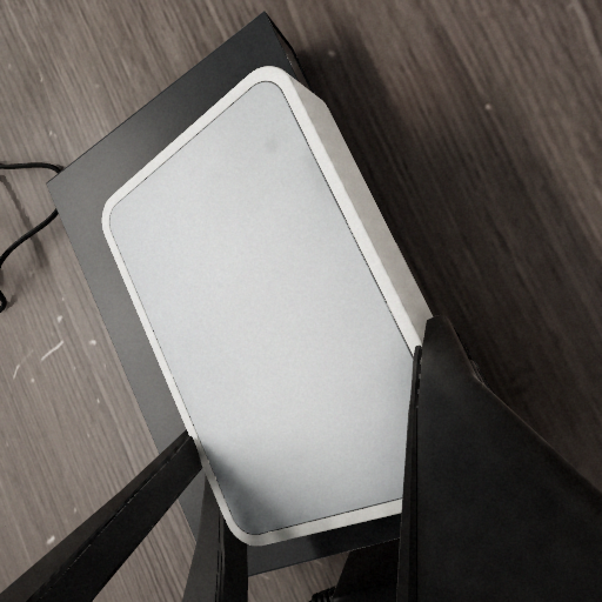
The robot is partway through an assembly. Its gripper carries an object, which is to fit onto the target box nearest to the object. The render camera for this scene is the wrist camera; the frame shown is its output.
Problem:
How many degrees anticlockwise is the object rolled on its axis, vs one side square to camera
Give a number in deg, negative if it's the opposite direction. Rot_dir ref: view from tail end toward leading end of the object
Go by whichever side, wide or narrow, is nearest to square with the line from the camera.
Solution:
11

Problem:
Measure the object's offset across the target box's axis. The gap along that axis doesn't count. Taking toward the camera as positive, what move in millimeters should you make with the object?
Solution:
-22.9 mm

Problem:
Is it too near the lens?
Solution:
Yes

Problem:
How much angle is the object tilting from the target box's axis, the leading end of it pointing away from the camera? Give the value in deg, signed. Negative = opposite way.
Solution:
-7

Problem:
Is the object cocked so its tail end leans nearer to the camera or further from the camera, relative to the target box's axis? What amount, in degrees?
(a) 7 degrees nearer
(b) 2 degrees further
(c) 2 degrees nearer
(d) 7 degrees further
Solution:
d

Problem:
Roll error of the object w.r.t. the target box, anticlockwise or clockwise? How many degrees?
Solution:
anticlockwise, 1 degree

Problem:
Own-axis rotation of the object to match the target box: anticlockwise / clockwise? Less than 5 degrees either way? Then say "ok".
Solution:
ok

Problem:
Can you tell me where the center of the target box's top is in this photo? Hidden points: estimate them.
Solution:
(237, 319)

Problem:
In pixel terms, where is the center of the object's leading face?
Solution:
(296, 312)

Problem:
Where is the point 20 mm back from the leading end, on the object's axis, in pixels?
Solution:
(259, 322)

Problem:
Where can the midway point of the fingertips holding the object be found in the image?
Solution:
(321, 388)

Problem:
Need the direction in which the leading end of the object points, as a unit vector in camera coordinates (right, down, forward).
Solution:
[0.44, -0.10, 0.89]

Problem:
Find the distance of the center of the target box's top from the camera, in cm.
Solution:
14.1 cm

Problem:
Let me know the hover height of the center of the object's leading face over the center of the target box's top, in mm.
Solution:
6.8 mm

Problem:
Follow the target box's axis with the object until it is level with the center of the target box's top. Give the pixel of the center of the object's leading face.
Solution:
(304, 310)

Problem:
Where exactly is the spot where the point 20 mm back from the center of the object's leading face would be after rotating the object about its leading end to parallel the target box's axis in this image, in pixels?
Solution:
(267, 320)

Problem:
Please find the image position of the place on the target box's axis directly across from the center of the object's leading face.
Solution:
(226, 321)
